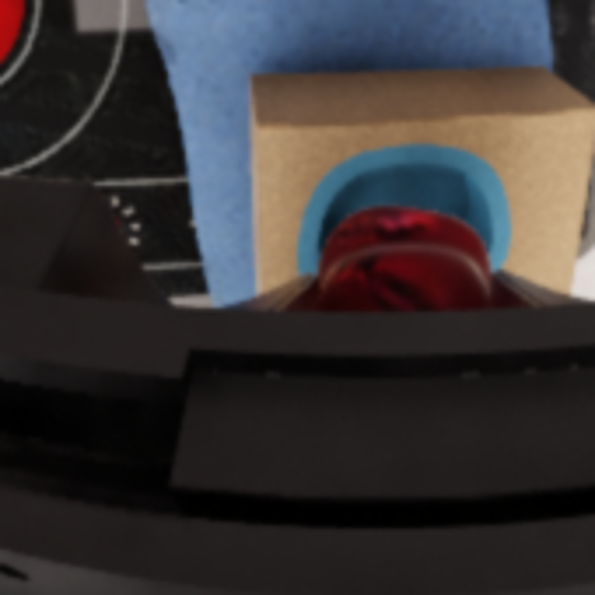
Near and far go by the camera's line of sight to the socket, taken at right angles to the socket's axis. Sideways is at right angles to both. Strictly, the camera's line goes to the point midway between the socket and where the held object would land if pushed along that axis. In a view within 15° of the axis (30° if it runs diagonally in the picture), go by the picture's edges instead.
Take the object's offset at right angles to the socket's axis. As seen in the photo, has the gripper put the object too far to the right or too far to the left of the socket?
It has put it too far to the left.

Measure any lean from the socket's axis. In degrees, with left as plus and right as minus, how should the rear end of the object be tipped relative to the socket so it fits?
-15°

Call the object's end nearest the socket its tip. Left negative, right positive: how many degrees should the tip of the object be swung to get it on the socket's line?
-15°

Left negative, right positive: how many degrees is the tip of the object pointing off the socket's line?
15°

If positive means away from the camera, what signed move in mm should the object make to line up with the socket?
-2.1 mm

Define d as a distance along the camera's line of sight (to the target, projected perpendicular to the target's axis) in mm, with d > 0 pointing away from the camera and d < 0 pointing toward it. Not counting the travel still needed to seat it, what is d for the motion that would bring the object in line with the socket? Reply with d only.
-2.1
